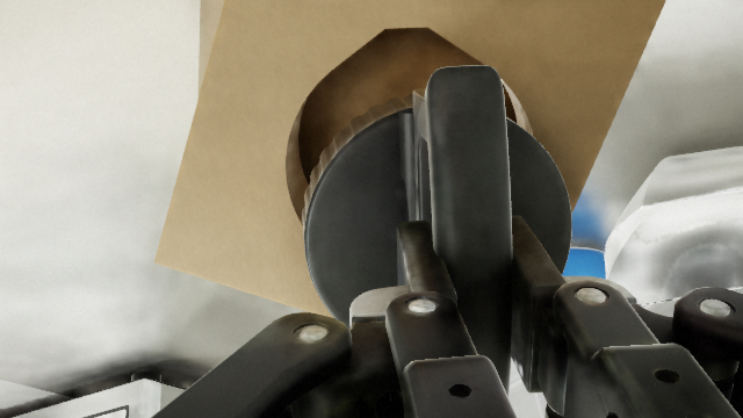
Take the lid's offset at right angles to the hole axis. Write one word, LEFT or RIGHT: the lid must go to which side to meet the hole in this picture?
LEFT

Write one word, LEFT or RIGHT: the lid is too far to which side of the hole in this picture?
RIGHT

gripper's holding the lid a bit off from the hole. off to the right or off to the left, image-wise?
to the right

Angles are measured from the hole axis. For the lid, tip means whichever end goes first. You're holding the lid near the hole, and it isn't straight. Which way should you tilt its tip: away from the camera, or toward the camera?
toward

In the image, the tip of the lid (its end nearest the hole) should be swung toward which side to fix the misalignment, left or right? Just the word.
right

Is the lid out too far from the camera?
Yes

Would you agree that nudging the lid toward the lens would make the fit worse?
No
